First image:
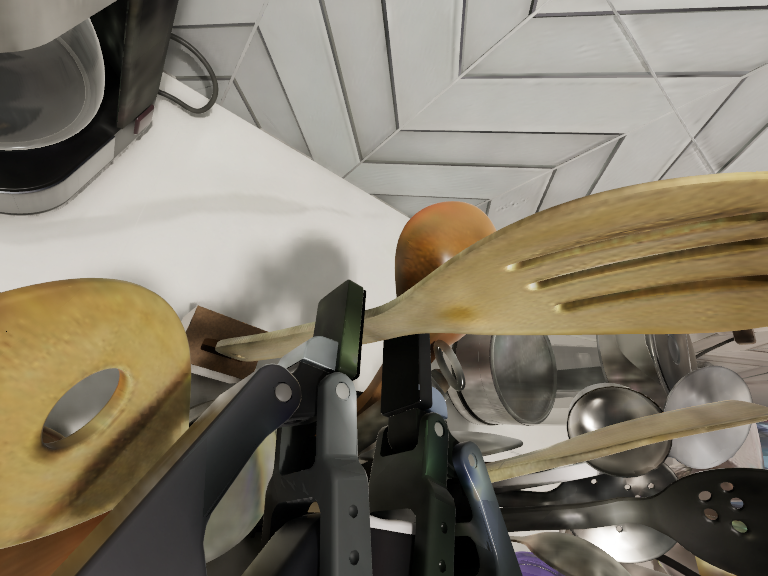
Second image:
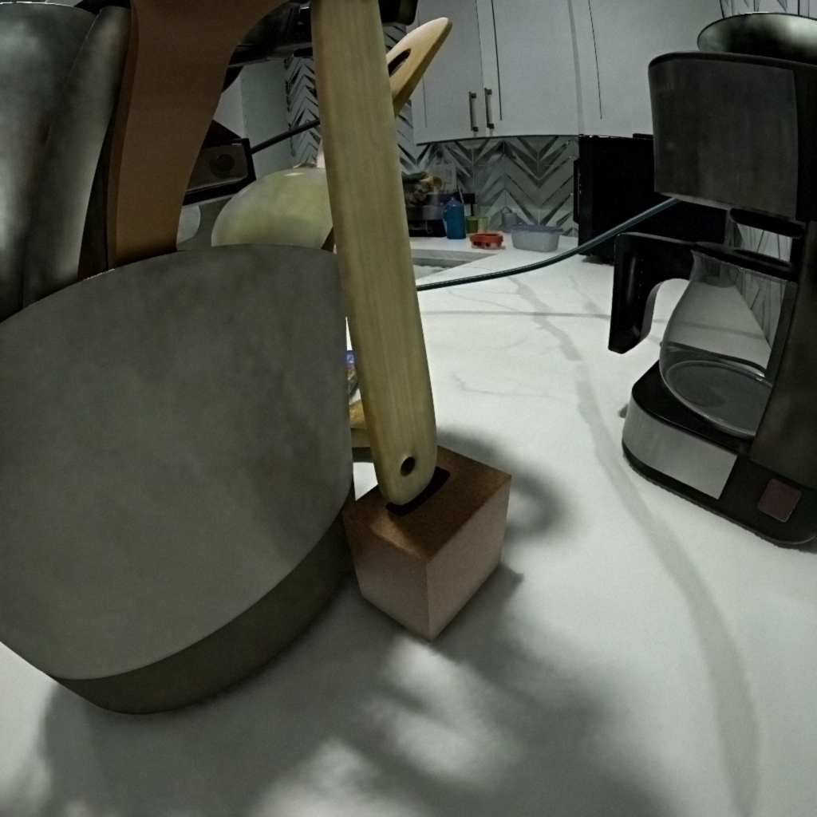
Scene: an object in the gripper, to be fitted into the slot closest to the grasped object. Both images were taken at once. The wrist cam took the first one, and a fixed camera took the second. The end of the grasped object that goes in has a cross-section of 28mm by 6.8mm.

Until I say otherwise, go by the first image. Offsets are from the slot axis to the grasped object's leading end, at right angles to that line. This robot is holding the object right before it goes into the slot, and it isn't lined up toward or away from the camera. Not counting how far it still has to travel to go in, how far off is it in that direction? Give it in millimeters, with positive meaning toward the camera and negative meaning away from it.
-2.0 mm

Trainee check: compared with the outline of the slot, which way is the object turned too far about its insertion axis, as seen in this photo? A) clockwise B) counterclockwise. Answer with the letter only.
A

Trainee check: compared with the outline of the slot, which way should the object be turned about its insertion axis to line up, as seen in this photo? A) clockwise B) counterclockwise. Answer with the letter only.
B

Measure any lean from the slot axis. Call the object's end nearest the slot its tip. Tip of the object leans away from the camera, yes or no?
No

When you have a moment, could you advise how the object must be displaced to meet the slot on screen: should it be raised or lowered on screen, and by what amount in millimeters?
Raised, 3.1 mm

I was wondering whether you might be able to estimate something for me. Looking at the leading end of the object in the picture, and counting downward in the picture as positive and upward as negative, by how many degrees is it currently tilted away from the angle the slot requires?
-2°

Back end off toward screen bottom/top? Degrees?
Toward screen bottom, 2°
